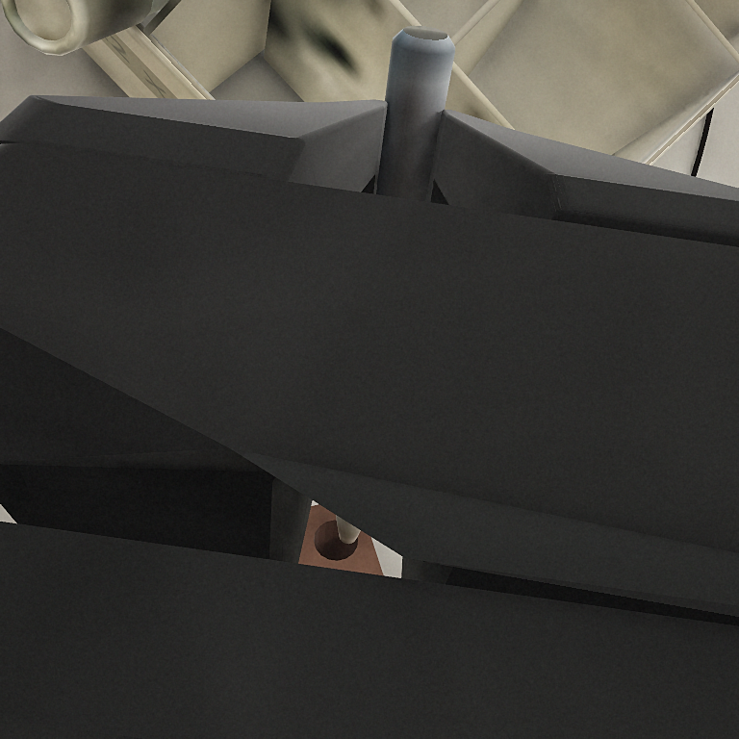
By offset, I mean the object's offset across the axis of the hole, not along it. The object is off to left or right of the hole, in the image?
Right
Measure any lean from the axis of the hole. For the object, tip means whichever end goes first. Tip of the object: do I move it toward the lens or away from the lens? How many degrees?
Away from the lens, 5°
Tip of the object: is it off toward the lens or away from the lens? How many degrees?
Toward the lens, 5°
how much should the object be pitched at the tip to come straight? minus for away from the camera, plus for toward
-5°
